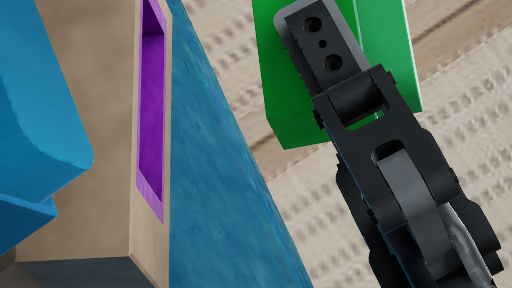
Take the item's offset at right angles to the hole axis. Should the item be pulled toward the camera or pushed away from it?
pulled

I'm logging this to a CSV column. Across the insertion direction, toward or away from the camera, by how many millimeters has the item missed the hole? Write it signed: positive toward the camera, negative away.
-13.7

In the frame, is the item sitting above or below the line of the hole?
Above

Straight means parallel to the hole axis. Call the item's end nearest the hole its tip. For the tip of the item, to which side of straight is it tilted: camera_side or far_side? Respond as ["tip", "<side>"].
["tip", "far_side"]

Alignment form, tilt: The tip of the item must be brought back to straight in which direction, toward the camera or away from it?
The tip must be brought back 2° toward the camera.

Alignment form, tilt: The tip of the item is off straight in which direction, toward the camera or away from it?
The tip is off straight by 2° away from the camera.

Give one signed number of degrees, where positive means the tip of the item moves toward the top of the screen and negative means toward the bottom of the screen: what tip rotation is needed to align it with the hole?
7

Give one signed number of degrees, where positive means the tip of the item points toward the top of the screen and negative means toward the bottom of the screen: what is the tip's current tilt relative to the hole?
-7

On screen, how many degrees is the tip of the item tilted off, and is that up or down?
7°, down
